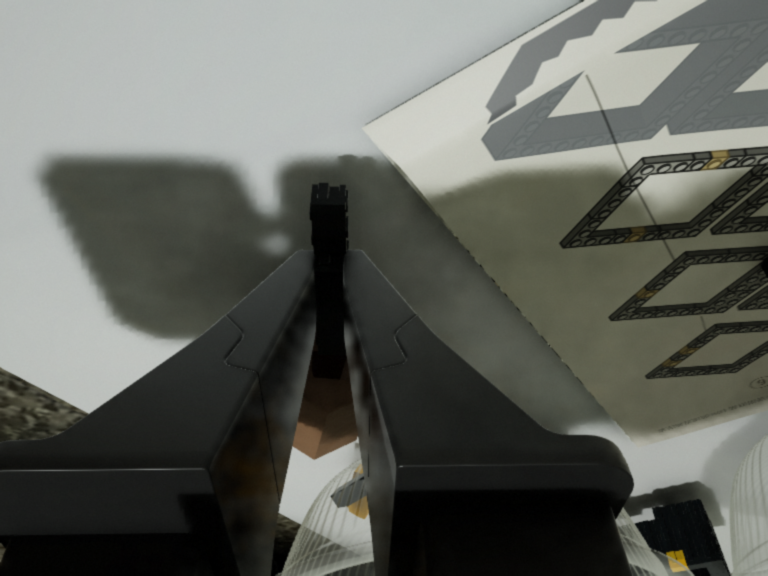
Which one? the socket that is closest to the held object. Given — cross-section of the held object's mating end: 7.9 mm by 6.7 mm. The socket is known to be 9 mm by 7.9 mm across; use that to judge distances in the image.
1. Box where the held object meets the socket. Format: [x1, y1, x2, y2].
[230, 260, 390, 420]
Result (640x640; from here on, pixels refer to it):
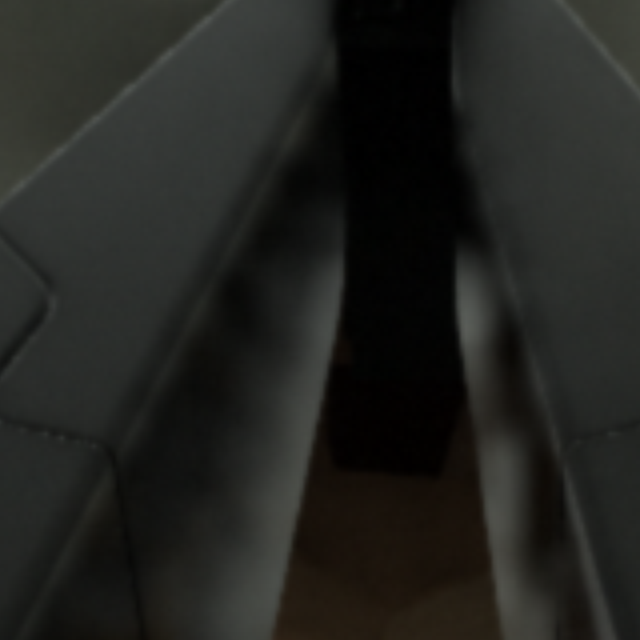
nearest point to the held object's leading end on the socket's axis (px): (414, 363)
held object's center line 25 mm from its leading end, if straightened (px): (482, 76)
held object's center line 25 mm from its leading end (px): (400, 45)

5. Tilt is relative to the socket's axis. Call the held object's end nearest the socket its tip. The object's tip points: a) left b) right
b

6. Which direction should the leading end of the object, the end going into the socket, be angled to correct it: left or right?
left

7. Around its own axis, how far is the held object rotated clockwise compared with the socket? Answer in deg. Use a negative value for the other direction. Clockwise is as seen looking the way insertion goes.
1
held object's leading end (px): (413, 339)
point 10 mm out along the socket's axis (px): (423, 330)
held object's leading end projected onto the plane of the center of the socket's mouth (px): (397, 398)

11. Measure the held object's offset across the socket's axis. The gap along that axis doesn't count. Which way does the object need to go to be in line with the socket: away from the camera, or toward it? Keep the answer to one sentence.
It needs to go toward the camera.

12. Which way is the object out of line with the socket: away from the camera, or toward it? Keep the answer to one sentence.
It is out of line away from the camera.

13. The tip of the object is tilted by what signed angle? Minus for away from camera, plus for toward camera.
+3°

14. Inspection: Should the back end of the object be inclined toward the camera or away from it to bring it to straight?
The back end should be inclined 3° toward the camera.
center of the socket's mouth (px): (399, 421)

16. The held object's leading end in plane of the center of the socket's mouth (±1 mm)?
no
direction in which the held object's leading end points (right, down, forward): [-0.03, 0.70, 0.71]
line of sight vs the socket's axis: 34°
